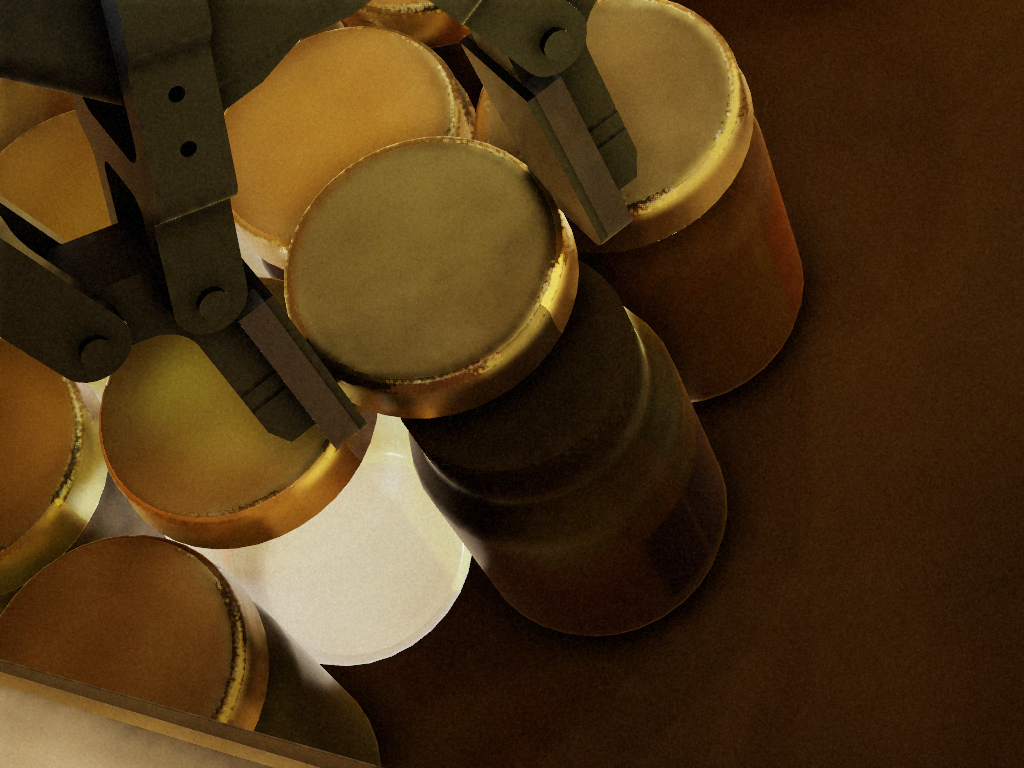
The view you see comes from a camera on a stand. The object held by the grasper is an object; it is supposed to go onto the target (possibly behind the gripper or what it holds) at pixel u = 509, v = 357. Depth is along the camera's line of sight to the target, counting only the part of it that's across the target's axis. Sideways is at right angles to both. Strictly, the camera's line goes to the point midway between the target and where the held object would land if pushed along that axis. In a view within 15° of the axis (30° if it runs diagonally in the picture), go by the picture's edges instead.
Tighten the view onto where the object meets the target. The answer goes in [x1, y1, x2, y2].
[90, 10, 690, 610]
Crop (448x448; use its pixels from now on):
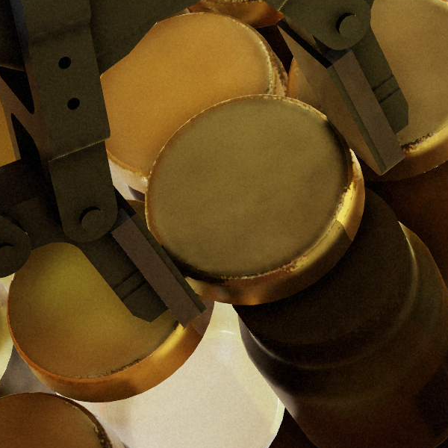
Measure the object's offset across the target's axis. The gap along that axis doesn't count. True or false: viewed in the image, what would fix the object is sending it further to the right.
True
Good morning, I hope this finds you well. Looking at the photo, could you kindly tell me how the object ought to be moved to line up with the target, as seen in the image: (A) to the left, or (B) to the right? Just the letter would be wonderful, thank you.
B
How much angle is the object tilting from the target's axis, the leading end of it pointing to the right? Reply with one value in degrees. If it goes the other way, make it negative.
-1
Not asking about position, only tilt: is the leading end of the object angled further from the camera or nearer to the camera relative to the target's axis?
further
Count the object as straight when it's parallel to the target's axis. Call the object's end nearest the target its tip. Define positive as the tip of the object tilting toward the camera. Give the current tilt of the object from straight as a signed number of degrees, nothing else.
-3
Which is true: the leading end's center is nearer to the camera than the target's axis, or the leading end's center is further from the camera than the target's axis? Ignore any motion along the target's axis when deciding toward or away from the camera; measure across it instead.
further
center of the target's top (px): [313, 259]
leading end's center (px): [258, 206]
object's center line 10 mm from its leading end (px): [247, 186]
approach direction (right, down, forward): [0.27, 0.45, 0.85]
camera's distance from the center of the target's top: 37.2 cm
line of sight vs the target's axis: 32°
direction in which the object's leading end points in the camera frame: [0.22, 0.42, 0.88]
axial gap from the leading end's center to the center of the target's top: 5.5 mm
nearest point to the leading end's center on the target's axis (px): [306, 247]
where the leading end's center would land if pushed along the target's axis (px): [265, 218]
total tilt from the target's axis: 4°
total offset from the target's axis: 17.4 mm
